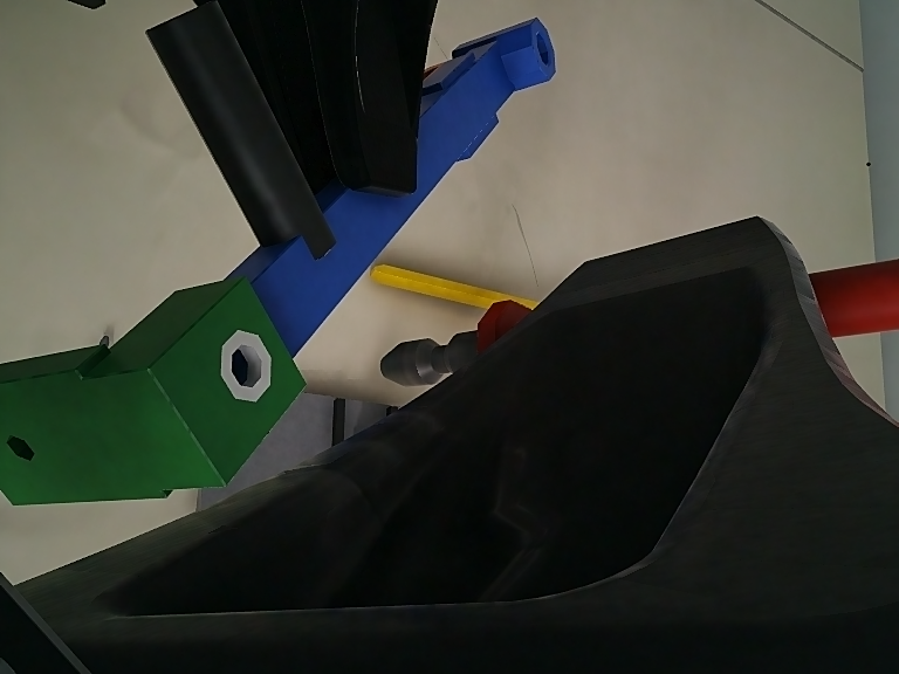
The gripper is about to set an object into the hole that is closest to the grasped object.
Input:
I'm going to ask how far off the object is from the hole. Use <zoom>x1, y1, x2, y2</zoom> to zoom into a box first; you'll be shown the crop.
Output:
<zoom>70, 90, 620, 640</zoom>
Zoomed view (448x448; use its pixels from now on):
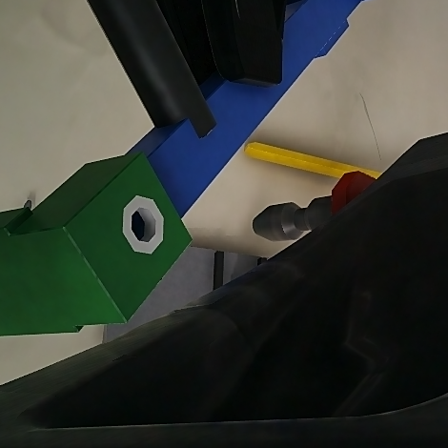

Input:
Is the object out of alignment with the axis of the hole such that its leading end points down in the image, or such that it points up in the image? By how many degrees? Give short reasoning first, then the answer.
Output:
Leading end at (257, 226)
10 mm back along its center line: (306, 219)
If it were straight, that would be at (310, 219)
The difference has a component of 0.8 px up in the image
At about 6.39 px/mm, that's 0.8 / 6.39 = 0.1 mm
Its tail end leans asin(0.1 / 10) = 1° that way, so its leading end points down in the image
=> down, 1°

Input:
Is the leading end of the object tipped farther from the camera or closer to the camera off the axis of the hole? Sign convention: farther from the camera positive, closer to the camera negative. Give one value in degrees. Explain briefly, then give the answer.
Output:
If it were straight, the object would be seen about 56° from end-on
It's seen about 49° from end-on
Its tail end leans 56 - 49 = 7° closer to the camera, so its leading end points farther from the camera
=> 7

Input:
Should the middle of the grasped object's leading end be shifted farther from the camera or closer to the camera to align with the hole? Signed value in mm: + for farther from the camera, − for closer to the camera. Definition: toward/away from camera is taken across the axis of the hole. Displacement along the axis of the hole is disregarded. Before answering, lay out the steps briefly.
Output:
Leading end at (257, 226), hole at (143, 224)
Gap along the axis ≈ 31.5 mm
Pushed straight in, it lands at (119, 243)
Its miss has a component of 26.6 px closer to the camera
Scale that way ≈ 3.77 px/mm
Offset = 26.6 / 3.77 = 7.1 mm
=> 7.1
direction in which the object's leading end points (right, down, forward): [-0.80, 0.13, 0.59]
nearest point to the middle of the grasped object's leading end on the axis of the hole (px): (278, 205)
